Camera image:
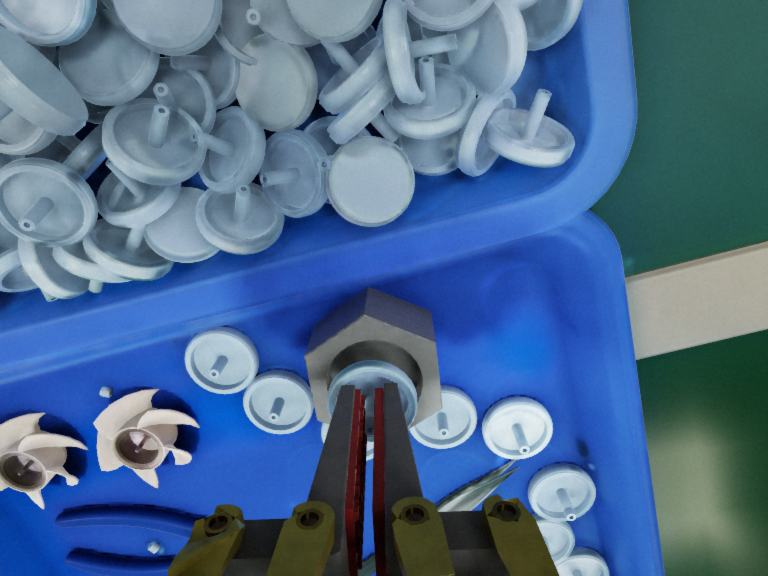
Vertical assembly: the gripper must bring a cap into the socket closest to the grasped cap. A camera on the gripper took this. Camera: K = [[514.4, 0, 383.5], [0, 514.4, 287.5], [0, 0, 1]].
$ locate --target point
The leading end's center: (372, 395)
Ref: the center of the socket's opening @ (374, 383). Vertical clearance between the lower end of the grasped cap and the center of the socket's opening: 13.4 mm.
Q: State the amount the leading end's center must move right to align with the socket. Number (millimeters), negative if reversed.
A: 0.3
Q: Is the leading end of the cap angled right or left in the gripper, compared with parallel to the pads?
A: Right
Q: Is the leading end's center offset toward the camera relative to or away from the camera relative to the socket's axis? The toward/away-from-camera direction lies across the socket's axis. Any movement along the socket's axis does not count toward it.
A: Toward
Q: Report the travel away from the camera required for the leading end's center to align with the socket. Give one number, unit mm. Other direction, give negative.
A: 2.9
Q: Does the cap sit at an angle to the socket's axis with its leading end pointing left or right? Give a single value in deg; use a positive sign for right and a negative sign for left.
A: 0
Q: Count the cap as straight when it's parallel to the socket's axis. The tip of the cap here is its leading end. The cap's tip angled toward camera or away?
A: toward
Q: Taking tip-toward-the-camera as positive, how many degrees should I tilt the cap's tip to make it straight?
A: -3 degrees
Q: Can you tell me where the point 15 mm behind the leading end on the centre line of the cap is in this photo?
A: (370, 422)
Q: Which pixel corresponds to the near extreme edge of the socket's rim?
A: (377, 340)
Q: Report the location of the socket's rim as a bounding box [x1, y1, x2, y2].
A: [326, 340, 422, 424]
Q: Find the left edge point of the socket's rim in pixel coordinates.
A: (326, 379)
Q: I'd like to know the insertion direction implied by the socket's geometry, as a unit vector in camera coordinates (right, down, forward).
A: [0.02, -0.35, 0.94]
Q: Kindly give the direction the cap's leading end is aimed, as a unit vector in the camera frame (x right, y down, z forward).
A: [0.03, -0.40, 0.92]
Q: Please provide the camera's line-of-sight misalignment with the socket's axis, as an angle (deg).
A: 31°
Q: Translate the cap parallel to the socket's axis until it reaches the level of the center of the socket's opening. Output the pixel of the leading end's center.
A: (374, 377)
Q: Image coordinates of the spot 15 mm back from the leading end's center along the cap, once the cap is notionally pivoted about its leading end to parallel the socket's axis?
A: (370, 420)
